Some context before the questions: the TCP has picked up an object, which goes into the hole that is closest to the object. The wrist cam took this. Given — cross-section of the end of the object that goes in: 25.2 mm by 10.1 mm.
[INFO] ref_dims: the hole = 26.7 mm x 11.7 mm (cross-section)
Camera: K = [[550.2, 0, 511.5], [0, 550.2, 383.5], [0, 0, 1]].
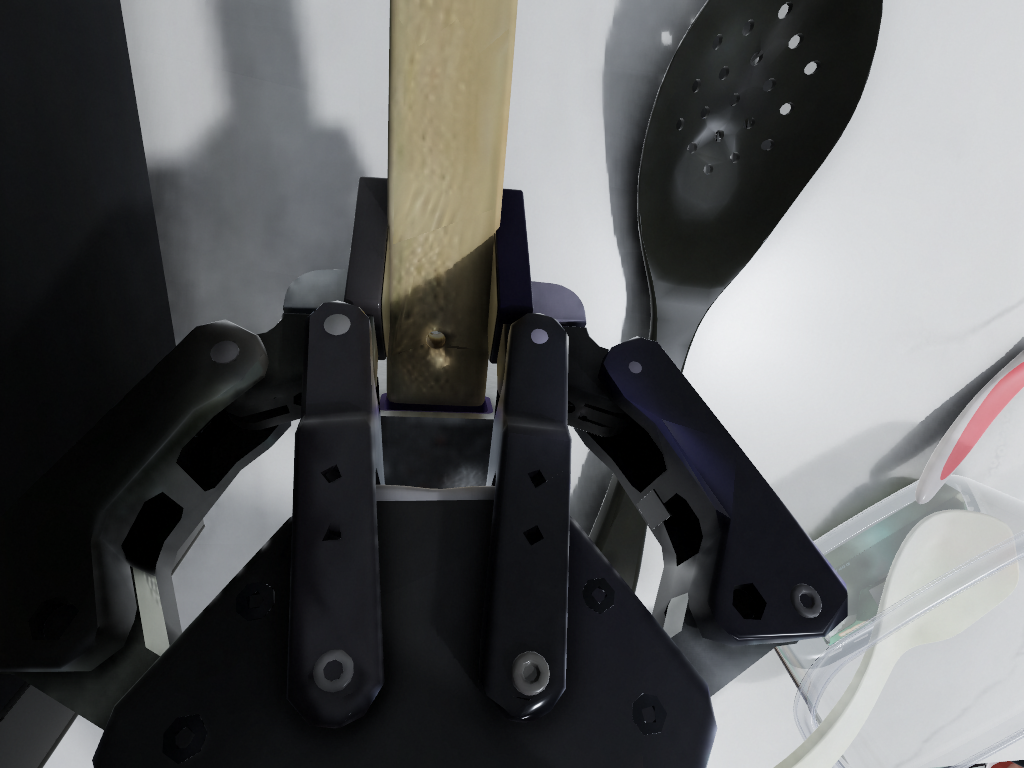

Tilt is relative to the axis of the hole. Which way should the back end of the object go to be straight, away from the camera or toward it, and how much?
Away from the camera, 8 degrees.
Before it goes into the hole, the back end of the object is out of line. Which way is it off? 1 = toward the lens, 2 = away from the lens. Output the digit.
1
